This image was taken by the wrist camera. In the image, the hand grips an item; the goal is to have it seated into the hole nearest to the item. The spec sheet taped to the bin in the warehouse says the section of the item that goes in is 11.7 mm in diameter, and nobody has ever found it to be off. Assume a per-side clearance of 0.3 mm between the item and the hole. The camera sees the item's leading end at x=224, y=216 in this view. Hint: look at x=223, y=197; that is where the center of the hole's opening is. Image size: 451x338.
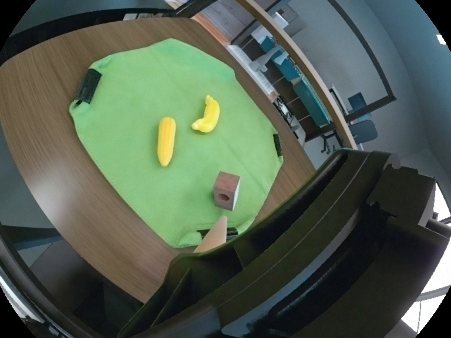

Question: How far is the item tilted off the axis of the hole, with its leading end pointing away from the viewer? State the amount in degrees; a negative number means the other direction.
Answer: 17

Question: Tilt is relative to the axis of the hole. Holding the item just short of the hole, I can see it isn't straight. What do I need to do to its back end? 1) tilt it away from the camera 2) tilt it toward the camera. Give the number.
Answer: 1

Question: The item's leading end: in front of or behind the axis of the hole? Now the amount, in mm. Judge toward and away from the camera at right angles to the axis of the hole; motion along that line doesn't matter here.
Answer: 7.3 mm in front

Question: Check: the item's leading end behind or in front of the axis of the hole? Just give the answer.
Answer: in front
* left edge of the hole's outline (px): x=217, y=194
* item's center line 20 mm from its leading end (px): x=217, y=233
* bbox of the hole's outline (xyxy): [217, 193, 229, 200]
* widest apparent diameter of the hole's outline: 13 px
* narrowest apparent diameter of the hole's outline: 6 px
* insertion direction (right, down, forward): [0.31, -0.75, 0.58]
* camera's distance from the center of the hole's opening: 17.3 cm
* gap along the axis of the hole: 21.3 mm
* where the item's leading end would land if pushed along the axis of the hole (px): x=231, y=196
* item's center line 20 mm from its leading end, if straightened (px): x=216, y=236
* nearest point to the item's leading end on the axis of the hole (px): x=216, y=216
